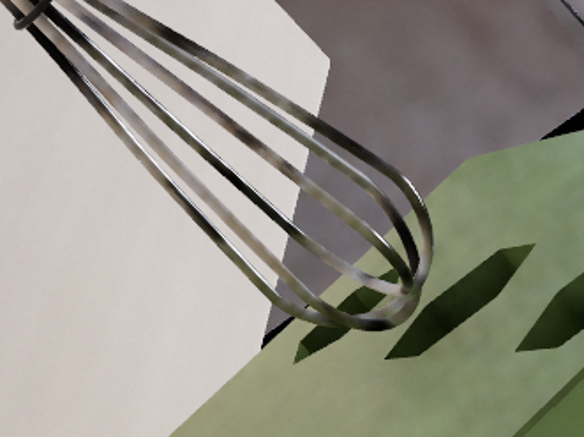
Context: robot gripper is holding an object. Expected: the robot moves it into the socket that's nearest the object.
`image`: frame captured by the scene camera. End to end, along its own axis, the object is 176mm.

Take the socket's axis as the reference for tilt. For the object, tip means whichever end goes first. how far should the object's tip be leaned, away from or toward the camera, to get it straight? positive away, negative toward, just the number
-7°
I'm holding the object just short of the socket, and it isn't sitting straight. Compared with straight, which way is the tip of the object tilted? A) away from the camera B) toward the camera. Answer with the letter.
A
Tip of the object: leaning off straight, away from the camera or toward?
Away
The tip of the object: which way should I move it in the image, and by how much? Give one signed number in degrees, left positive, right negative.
10°
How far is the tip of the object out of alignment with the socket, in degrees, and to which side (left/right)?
10 degrees, right
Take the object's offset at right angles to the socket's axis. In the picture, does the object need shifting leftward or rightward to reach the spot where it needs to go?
It needs shifting rightward.
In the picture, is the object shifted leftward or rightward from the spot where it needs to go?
It's shifted leftward.
